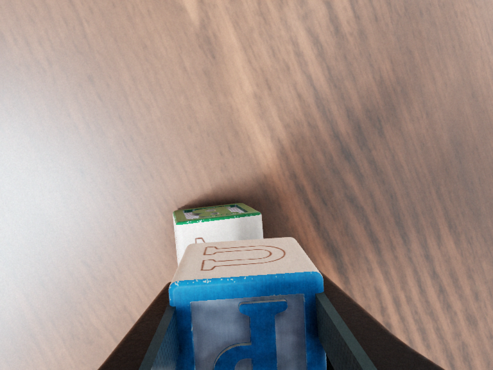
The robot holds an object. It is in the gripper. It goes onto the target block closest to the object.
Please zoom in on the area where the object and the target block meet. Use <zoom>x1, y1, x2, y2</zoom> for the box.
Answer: <zoom>140, 140, 370, 370</zoom>
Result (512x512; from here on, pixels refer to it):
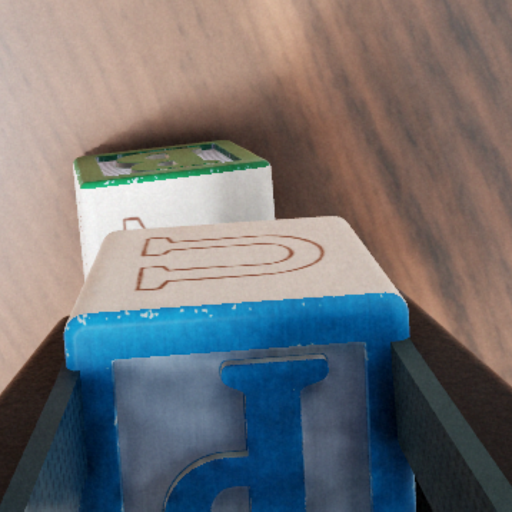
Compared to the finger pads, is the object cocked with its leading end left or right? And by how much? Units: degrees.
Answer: 0°
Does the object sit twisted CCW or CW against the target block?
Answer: It sits twisted 2° CW.
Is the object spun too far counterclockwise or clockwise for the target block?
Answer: Clockwise
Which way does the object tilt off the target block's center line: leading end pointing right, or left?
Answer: Right
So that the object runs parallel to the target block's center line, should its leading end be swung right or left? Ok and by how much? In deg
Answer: Left, 11°
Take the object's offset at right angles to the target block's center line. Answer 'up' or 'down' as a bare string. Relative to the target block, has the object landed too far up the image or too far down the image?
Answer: down
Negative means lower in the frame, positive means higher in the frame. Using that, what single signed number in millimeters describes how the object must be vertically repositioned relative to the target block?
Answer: +2 mm
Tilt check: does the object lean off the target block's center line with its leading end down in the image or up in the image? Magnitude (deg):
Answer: Up, 1°
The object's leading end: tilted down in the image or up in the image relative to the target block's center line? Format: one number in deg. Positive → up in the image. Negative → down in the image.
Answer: 1
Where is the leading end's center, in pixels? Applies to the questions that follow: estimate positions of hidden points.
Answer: [232, 340]
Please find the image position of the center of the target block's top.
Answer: [187, 267]
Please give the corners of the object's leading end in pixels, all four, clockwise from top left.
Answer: [101, 229], [348, 212], [358, 447], [118, 465]
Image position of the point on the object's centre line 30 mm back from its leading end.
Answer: [246, 469]
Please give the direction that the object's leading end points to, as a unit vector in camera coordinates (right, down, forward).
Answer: [-0.05, -0.10, 0.99]
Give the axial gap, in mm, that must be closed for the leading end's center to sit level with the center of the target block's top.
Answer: 28 mm
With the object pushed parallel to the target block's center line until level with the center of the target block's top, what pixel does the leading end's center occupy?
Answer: [192, 278]
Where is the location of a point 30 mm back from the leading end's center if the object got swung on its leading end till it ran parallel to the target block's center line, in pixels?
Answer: [308, 458]
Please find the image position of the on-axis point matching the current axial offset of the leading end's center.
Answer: [226, 327]
